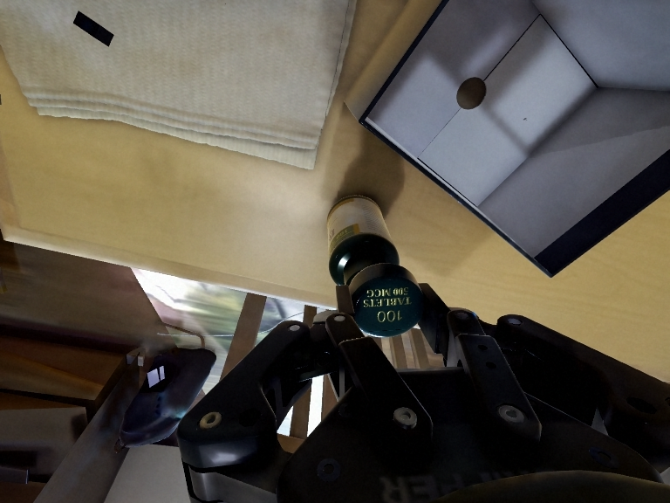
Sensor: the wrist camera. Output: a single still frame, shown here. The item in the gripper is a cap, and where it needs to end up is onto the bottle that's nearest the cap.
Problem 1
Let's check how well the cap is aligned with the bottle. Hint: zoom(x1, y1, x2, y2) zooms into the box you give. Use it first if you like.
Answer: zoom(320, 210, 450, 340)
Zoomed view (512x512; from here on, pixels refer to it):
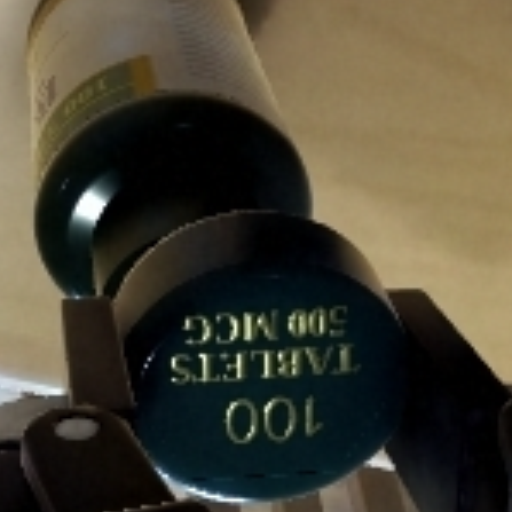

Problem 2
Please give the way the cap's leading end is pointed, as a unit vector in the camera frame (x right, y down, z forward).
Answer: [0.00, -0.46, 0.89]

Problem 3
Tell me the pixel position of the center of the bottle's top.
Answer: [192, 308]

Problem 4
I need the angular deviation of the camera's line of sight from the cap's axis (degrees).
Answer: 37°

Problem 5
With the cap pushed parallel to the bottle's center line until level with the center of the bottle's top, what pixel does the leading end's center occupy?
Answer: [223, 244]

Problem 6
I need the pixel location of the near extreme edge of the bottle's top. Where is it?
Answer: [173, 233]

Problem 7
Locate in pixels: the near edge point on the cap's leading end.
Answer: [219, 211]

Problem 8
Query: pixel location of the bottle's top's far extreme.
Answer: [210, 377]

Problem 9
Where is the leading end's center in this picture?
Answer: [246, 327]

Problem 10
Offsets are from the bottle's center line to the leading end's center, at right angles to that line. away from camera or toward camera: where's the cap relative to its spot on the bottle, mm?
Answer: toward camera, 11.1 mm

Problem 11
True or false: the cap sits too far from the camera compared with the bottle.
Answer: False

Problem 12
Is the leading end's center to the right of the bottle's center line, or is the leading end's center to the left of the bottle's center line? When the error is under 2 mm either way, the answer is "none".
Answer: right

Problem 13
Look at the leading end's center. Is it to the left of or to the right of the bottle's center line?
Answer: right

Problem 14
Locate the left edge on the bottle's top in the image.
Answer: [100, 329]

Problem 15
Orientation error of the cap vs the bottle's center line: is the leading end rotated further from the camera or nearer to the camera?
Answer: further

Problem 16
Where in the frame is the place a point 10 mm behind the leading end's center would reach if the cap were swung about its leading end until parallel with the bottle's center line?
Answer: [259, 375]

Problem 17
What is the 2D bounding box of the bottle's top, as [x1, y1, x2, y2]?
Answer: [99, 230, 287, 379]
